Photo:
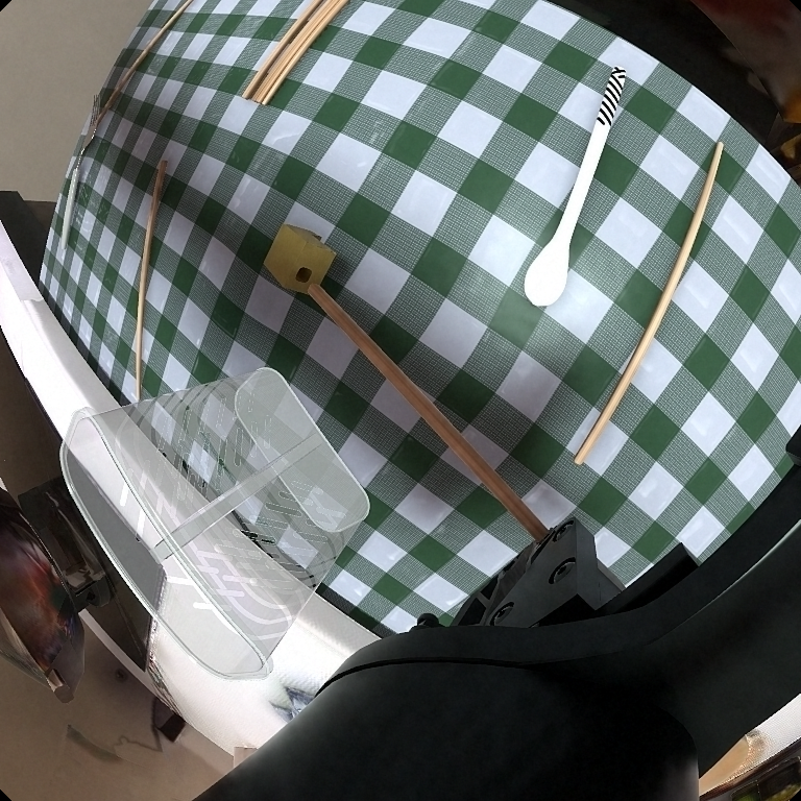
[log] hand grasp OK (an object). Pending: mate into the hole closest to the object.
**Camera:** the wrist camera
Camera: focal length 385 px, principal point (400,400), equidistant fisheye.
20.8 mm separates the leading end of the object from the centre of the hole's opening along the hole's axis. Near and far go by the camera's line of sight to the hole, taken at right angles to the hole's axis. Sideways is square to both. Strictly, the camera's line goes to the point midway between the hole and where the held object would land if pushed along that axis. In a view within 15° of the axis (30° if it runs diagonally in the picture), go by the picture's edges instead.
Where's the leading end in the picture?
(312,287)
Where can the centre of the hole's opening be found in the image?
(303,275)
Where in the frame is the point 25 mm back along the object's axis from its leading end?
(338,315)
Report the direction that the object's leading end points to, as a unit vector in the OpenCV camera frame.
[-0.63, -0.69, 0.36]
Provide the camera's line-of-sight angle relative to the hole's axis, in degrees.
33
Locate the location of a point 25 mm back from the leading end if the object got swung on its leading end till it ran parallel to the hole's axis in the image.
(333,309)
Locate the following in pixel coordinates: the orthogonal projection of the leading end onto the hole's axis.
(318,289)
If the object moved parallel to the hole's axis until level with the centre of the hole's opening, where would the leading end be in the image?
(297,272)
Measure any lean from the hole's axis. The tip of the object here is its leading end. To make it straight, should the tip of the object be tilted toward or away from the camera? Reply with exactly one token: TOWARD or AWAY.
AWAY
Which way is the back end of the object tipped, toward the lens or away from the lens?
Away from the lens
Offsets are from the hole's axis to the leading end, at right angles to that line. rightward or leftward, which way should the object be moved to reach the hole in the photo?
rightward
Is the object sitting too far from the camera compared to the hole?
No
